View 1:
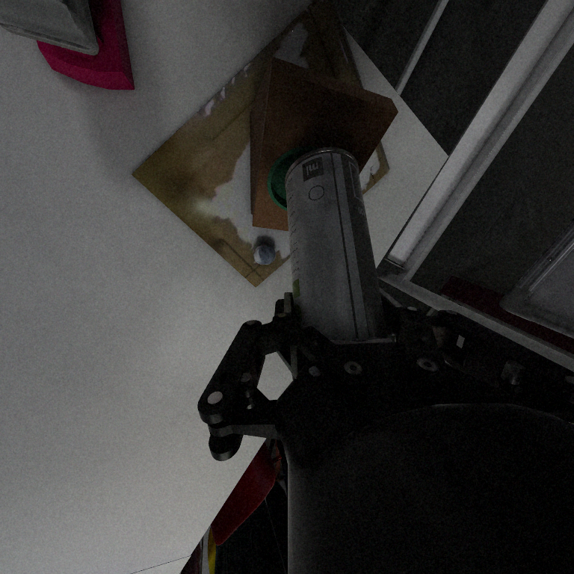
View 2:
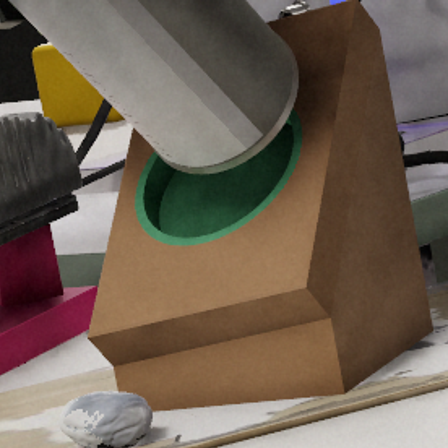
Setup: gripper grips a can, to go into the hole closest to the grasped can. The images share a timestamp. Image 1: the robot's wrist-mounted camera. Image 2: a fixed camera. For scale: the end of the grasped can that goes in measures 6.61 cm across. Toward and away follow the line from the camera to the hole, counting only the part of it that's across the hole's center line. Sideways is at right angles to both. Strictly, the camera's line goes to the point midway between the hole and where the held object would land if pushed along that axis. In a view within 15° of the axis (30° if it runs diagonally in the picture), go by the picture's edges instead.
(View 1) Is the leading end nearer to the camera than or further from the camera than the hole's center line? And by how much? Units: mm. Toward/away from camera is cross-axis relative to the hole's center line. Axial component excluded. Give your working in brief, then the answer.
View 1: leading end at (320, 181), hole at (303, 185)
View 2: leading end at (222, 99), hole at (217, 168)
Let g be the gap along the axis, d the offset away from view 1's camera, and s the offset to the right in view 1
s ≈ 16.5 mm
In view 1 it looks -0.7 mm out along the axis: 0.62 g + 0.78 d - 0.05 s = -0.7
In view 2 it looks 19.5 mm out along the axis: 0.78 g - 0.62 d - 0.1 s = 19.5
Solving: g = 16.7 mm, d = -13.1 mm
Final answer: 13.1 mm nearer
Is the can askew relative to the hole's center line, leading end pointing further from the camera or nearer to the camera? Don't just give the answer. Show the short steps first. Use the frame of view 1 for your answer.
Leading end at (320, 181)
50 mm back along its center line: (326, 230)
If it were straight, that would be at (327, 223)
The difference has a component of 7.1 px further from the camera
At about 0.81 px/mm, that's 7.1 / 0.81 = 8.8 mm
Its rear end leans asin(8.8 / 50) = 10° that way, so its leading end points nearer to the camera
Final answer: nearer
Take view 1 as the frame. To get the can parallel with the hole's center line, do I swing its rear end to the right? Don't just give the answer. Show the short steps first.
Leading end at (320, 181)
50 mm back along its center line: (326, 230)
If it were straight, that would be at (327, 223)
The difference has a component of 1.8 px to the left
At about 1.24 px/mm, that's 1.8 / 1.24 = 1.5 mm
Its rear end leans asin(1.5 / 50) = 2° that way, so its leading end points to the right
Final answer: yes
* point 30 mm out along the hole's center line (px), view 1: (306, 206)
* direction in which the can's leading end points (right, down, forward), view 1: [-0.06, -0.97, 0.24]
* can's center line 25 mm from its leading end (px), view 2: (192, 67)
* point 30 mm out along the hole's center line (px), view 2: (179, 121)
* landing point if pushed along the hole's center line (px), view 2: (243, 125)
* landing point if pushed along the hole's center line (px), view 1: (318, 169)
